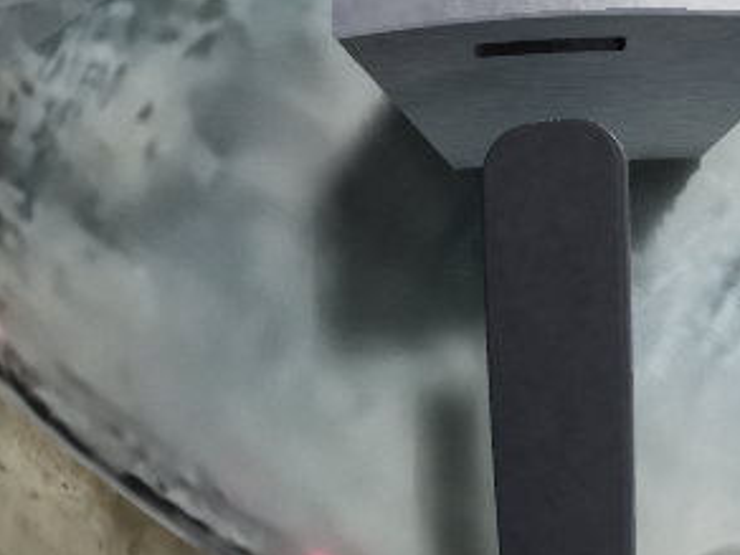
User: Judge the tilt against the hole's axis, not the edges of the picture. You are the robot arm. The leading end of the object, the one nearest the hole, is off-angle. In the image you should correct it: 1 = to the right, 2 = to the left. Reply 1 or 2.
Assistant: 2

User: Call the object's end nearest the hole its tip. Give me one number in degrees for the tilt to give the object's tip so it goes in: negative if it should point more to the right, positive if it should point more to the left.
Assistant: +2°

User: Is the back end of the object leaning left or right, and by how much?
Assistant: Left, 2°
